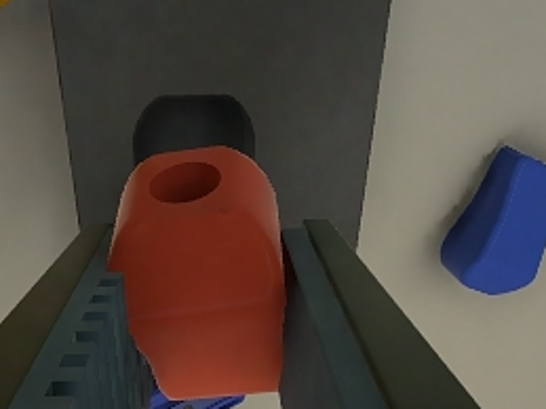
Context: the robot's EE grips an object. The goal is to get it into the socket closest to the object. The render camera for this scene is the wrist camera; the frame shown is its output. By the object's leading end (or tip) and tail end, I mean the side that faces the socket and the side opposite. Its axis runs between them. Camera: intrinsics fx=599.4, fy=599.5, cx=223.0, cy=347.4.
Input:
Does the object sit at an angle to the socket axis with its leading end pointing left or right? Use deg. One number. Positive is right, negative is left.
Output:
13

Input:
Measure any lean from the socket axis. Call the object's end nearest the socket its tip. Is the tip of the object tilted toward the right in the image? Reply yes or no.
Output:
yes

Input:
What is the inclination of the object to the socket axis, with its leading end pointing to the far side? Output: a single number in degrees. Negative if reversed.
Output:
-11

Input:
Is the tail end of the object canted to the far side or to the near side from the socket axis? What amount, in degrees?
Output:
11° to the far side

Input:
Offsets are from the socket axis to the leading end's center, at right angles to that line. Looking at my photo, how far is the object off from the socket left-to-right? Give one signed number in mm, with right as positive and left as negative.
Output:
-0.8 mm

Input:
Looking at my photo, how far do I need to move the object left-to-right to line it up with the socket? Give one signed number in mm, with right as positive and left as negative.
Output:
+0.8 mm

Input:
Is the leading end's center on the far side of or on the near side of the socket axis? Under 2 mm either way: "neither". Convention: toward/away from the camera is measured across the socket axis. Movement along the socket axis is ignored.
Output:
Near side

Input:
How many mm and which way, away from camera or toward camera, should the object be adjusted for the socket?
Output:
3.5 mm away from the camera.

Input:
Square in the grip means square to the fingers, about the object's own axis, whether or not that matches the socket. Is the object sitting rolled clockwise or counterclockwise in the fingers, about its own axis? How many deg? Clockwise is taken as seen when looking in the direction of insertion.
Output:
8° counterclockwise

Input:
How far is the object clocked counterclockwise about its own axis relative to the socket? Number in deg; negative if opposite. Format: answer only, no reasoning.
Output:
10

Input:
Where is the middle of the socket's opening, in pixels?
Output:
[195, 200]

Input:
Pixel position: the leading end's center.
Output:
[211, 264]

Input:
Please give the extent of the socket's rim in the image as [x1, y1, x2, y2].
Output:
[133, 94, 254, 291]

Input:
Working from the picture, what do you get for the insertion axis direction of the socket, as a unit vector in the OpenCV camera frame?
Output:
[-0.16, -0.55, 0.82]

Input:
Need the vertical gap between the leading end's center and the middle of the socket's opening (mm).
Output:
34.1

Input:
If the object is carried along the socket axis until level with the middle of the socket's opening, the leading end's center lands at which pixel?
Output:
[185, 184]
